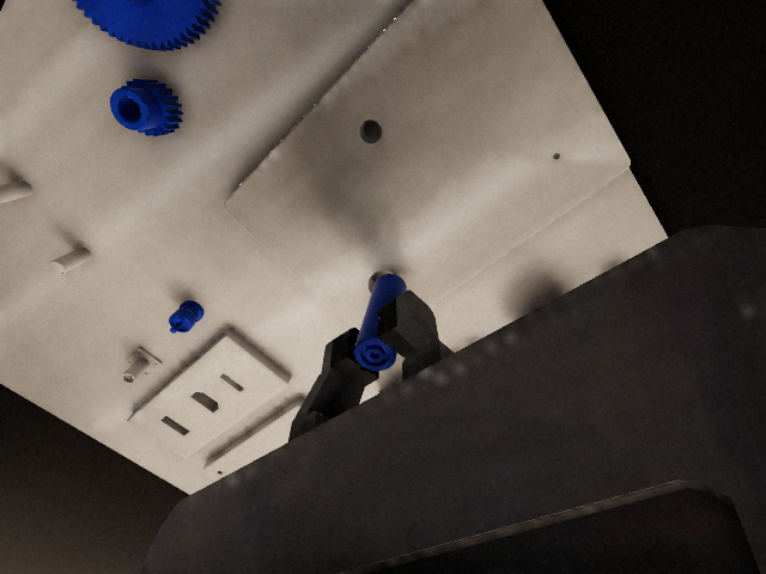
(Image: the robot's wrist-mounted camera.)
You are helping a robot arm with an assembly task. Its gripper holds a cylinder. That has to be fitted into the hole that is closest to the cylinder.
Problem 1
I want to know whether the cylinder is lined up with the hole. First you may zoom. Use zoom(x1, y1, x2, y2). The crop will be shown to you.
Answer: zoom(320, 240, 470, 390)
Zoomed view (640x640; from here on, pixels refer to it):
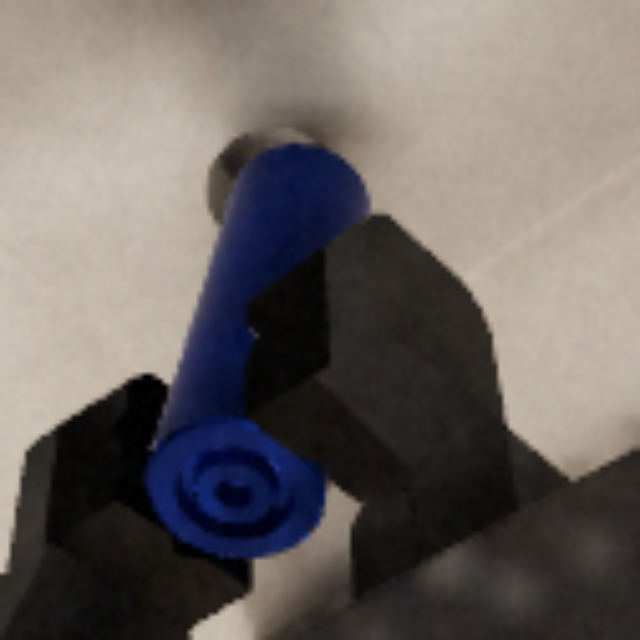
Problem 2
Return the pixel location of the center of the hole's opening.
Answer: (275, 193)
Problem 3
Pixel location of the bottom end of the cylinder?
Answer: (301, 203)
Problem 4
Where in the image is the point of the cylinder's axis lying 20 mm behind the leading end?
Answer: (278, 303)
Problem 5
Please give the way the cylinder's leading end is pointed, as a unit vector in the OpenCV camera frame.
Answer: [0.14, -0.51, 0.85]
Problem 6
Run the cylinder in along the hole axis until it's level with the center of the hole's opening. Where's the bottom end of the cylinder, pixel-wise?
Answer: (303, 169)
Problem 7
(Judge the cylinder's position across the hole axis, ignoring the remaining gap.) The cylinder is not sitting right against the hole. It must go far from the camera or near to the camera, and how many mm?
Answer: Far from the camera, by 3.4 mm.
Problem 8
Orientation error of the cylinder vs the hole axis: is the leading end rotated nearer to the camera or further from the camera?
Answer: Nearer
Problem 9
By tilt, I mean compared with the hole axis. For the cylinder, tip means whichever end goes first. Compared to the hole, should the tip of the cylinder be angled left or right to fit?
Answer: Left.
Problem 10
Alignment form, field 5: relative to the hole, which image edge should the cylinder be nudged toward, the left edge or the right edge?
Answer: Left edge
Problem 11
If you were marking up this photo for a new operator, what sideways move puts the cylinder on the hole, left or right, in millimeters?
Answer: Left, 3.1 mm
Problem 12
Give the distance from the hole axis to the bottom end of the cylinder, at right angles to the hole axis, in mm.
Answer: 4.6
